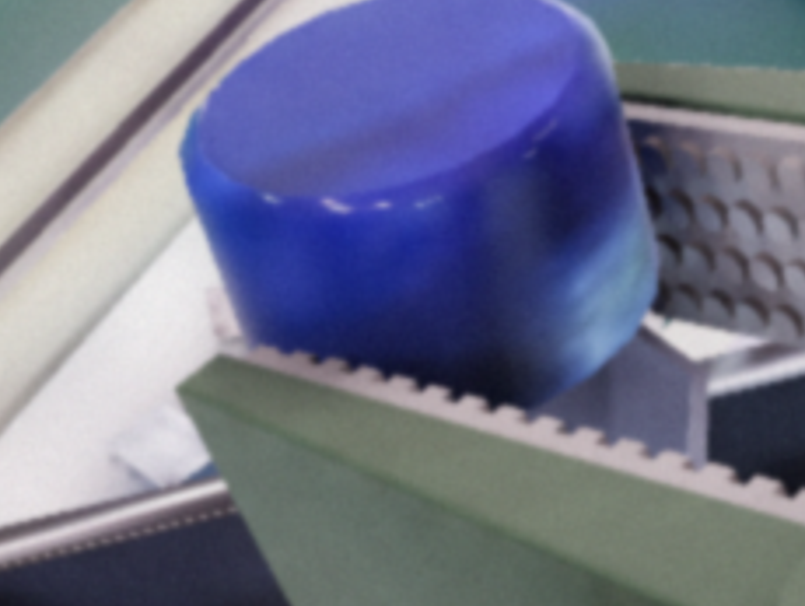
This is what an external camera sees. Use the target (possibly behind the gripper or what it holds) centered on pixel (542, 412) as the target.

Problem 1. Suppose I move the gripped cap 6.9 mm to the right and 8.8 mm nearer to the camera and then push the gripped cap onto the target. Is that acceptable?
Not yet. Tilt the gripped cap's tail end 13° to the right and 5° nearer to the camera, pivoting on its bottom. Then make that move, and guide it straight on.

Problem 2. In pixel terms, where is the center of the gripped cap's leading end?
(456, 303)

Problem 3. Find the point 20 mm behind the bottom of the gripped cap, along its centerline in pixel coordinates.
(394, 101)

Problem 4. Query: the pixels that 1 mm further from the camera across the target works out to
8.6

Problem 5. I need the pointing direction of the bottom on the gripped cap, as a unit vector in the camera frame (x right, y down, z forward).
[0.18, 0.83, 0.53]

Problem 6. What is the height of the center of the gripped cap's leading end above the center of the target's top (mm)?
4.1 mm

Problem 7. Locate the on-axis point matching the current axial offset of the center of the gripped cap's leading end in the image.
(542, 374)

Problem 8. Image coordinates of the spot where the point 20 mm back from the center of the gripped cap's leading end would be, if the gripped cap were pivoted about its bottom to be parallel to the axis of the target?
(450, 108)

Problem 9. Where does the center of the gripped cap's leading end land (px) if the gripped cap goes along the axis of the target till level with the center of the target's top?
(457, 341)
